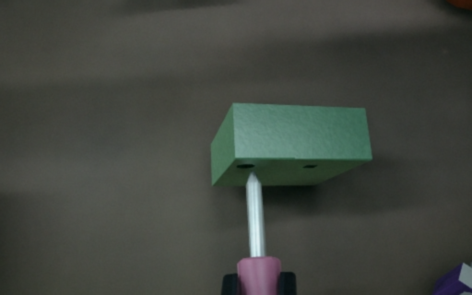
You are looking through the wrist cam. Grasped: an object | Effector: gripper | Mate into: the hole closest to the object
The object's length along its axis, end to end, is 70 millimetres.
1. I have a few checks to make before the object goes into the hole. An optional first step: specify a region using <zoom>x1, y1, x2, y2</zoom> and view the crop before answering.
<zoom>200, 140, 300, 240</zoom>
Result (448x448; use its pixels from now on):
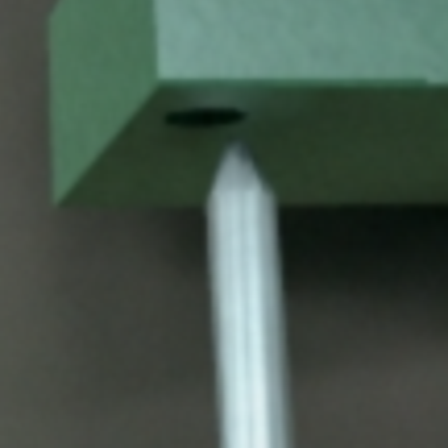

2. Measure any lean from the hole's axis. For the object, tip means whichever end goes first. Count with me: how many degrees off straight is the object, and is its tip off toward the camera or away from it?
10 degrees, away from the camera.

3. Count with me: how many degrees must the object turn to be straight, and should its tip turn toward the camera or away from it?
10 degrees, toward the camera.

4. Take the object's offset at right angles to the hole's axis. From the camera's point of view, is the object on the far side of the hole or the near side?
The far side

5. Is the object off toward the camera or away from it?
away

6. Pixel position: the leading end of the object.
[236, 141]

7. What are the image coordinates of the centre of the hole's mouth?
[204, 117]

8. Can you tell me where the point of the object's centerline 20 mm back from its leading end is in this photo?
[248, 318]

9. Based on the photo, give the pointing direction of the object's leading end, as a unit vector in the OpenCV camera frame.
[-0.04, -0.90, 0.42]

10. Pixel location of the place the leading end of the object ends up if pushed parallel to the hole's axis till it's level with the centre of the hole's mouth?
[235, 127]

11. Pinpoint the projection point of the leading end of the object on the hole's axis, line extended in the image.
[205, 132]

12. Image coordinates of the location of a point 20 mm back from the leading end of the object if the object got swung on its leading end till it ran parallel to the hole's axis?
[247, 324]

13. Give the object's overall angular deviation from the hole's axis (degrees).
10
